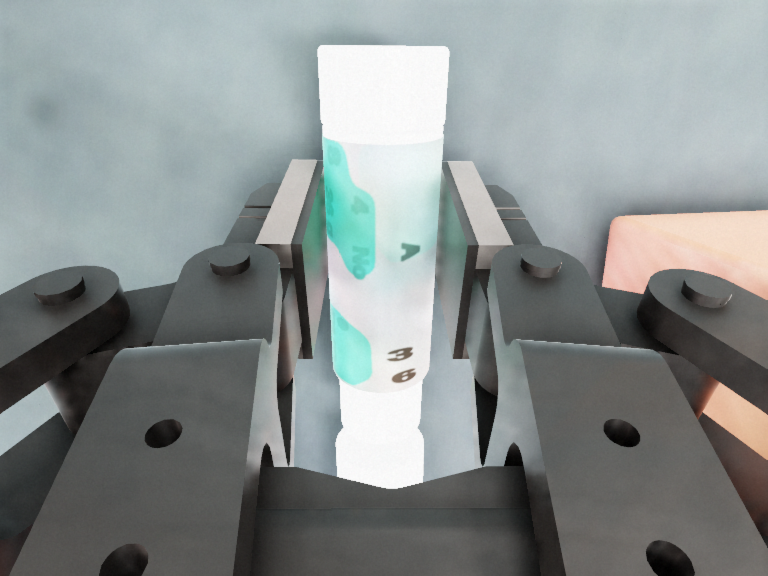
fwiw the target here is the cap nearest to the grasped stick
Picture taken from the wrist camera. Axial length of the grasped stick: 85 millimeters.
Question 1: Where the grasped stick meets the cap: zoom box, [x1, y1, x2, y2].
[70, 70, 520, 520]
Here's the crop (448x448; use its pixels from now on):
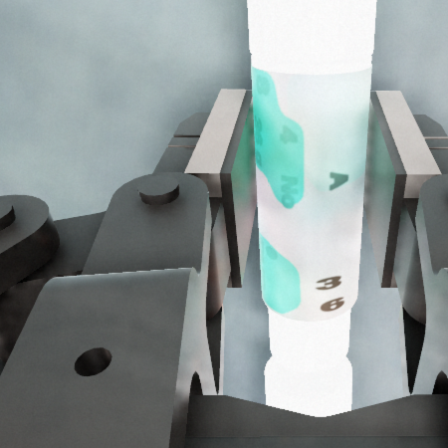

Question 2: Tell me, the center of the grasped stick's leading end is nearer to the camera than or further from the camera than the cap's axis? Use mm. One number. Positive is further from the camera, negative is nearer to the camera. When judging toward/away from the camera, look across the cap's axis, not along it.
-2

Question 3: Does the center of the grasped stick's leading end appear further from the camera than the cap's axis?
no
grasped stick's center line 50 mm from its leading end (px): (310, 161)
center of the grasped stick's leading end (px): (309, 344)
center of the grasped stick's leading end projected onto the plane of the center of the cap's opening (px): (309, 374)
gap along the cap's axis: 9 mm
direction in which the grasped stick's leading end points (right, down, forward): [-0.01, 0.89, 0.45]

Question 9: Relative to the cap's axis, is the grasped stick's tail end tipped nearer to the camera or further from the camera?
nearer

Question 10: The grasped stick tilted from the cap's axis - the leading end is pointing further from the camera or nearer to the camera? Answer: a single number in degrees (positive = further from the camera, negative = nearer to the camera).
7
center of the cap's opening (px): (308, 368)

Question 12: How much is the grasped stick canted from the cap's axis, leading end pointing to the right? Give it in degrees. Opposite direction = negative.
-1
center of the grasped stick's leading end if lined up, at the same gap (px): (307, 339)
